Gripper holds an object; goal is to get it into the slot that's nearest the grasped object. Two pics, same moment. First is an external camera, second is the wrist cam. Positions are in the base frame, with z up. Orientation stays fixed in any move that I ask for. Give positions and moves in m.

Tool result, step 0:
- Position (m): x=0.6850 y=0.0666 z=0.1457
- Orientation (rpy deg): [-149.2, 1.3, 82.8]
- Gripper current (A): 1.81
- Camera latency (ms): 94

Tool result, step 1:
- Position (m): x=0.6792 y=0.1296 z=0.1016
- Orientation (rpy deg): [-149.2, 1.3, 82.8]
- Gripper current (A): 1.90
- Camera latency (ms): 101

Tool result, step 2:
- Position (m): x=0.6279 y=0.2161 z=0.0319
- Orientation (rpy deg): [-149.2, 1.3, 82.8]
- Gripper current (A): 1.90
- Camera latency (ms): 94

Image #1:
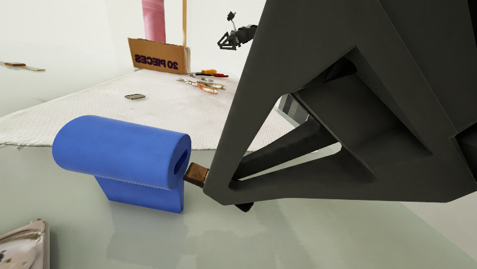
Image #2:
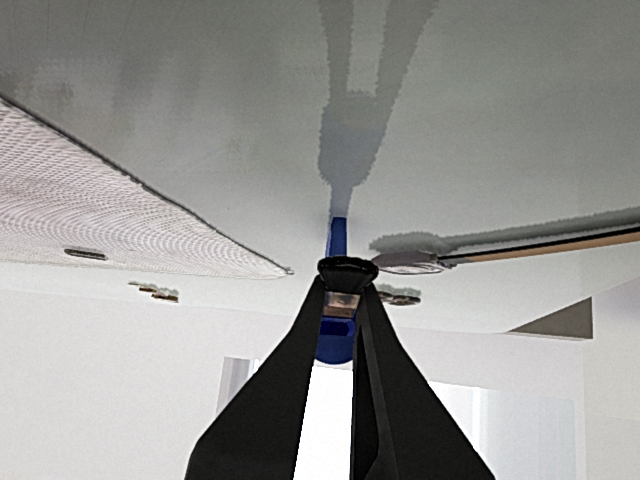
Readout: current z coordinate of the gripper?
0.0319 m

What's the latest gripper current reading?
1.90 A

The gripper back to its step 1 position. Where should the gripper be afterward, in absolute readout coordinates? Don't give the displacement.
x=0.6792 y=0.1296 z=0.1016
